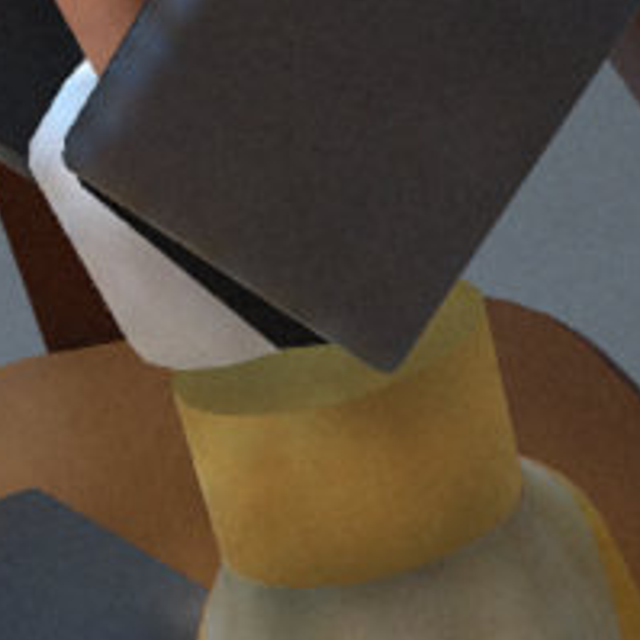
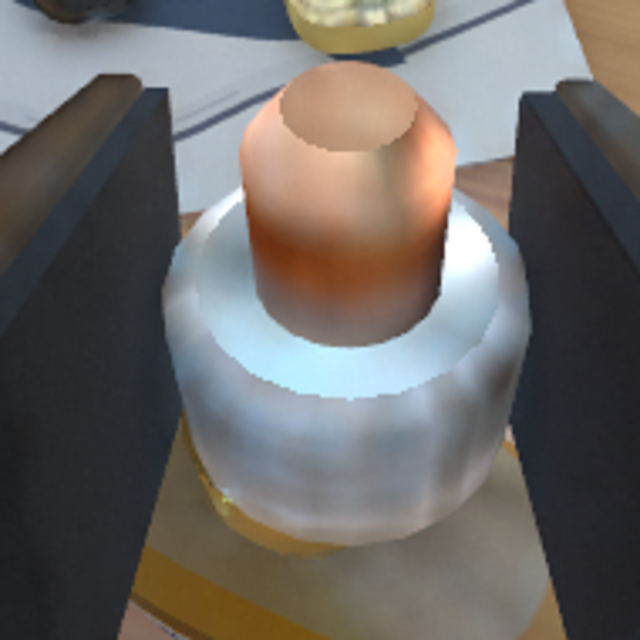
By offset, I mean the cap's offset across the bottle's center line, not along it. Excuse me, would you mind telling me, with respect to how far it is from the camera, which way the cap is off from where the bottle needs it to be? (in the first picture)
Too far from the camera
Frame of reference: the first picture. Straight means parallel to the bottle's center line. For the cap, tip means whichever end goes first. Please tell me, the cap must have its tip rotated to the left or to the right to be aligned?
To the left.
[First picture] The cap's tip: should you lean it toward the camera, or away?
toward
